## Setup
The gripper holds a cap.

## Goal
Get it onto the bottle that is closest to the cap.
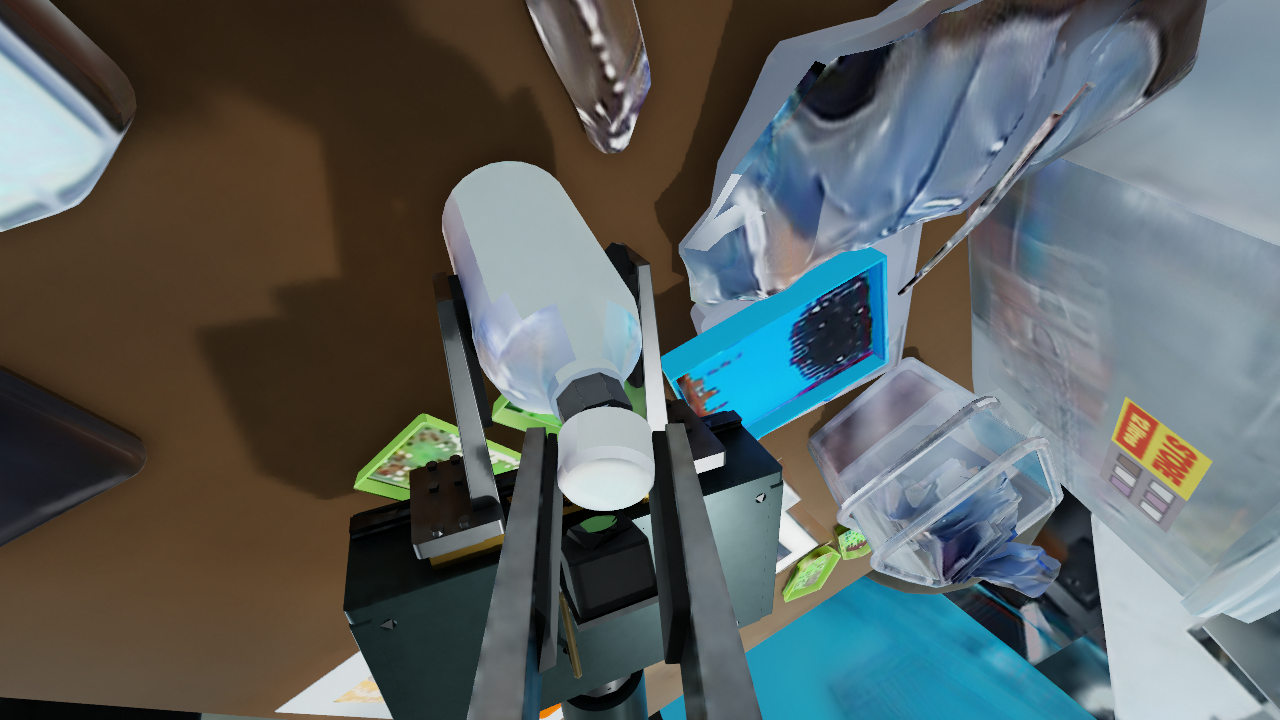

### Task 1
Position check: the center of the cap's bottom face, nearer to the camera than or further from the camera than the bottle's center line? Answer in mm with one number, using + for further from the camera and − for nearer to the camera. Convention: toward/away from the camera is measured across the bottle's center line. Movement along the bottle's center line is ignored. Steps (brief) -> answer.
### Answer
Leading end at [605, 439], bottle at [601, 425]
Gap along the axis ≈ 3.4 mm
Pushed straight on, it lands at [601, 428]
Its miss has a component of 2.9 px further from the camera
Scale that way ≈ 2.61 px/mm
Offset = 2.9 / 2.61 = 1.1 mm
So: 1.1

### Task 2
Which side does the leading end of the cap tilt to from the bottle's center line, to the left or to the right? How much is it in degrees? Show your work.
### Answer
Leading end at [605, 439]
10 mm back along its center line: [607, 474]
If it were straight, that would be at [620, 472]
The difference has a component of 13.1 px to the left
At about 4.58 px/mm, that's 13.1 / 4.58 = 2.9 mm
Its tail end leans asin(2.9 / 10) = 17° that way, so its leading end points to the right
So: 17° right

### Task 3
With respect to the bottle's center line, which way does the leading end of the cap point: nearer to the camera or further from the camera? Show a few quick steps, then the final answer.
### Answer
Leading end at [605, 439]
10 mm back along its center line: [607, 474]
If it were straight, that would be at [620, 472]
The difference has a component of 2.4 px nearer to the camera
At about 2.52 px/mm, that's 2.4 / 2.52 = 1.0 mm
Its tail end leans asin(1.0 / 10) = 6° that way, so its leading end points further from the camera
So: further
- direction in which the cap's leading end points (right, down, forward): [-0.08, -0.67, 0.74]
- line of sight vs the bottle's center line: 52°
